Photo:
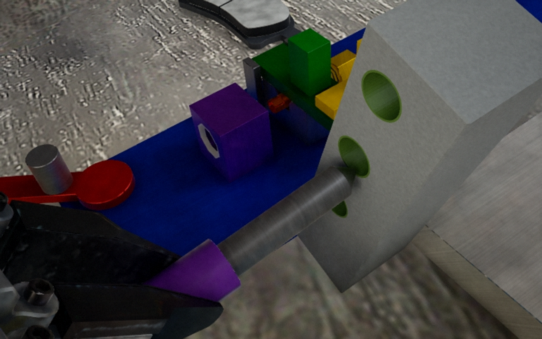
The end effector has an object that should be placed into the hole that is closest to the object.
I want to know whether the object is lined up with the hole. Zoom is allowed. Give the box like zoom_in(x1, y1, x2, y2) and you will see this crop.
zoom_in(240, 120, 400, 280)
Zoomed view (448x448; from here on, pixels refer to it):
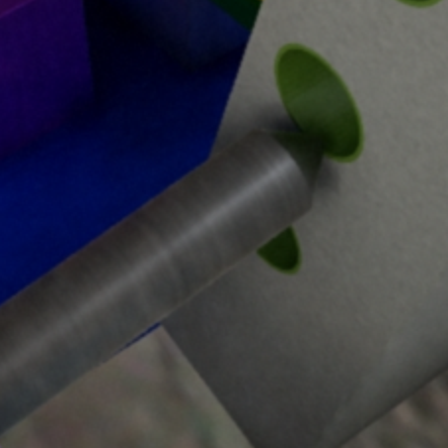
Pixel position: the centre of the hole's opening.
[317, 103]
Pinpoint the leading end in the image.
[319, 142]
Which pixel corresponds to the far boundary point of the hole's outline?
[294, 118]
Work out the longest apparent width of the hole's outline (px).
123 px
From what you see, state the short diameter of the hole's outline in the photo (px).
58 px
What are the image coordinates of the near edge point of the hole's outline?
[343, 87]
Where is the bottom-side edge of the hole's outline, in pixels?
[350, 155]
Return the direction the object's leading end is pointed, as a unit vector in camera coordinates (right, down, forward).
[0.80, -0.54, 0.26]
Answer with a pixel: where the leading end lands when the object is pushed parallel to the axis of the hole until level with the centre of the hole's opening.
[322, 140]
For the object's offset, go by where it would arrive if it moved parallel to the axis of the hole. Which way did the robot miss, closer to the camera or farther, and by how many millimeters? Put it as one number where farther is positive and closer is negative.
+4.1 mm
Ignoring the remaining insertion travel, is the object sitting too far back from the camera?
Yes.
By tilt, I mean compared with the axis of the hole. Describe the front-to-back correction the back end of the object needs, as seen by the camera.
Leaning toward the camera
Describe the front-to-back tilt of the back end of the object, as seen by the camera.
Leaning away from the camera
